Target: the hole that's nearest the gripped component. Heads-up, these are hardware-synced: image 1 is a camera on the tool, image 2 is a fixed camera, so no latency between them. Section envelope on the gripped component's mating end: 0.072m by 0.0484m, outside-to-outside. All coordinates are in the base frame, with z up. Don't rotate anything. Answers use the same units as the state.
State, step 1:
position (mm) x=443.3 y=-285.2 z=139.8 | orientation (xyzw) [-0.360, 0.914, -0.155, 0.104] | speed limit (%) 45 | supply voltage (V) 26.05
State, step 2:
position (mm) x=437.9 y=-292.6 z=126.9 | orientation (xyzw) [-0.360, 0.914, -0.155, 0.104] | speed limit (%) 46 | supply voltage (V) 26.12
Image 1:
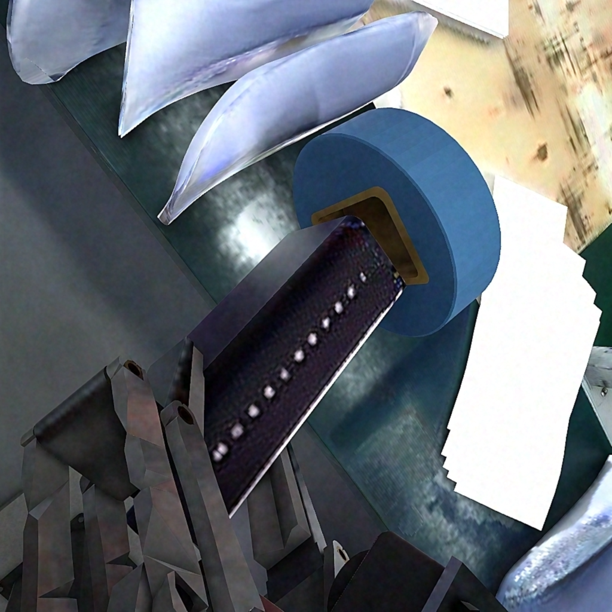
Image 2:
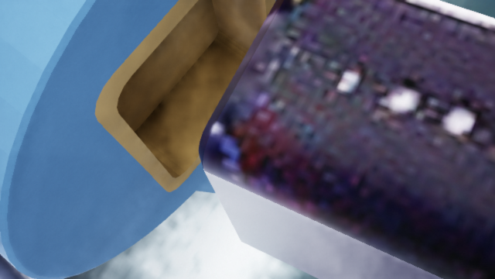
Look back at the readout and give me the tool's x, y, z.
x=437.9 y=-292.6 z=126.9
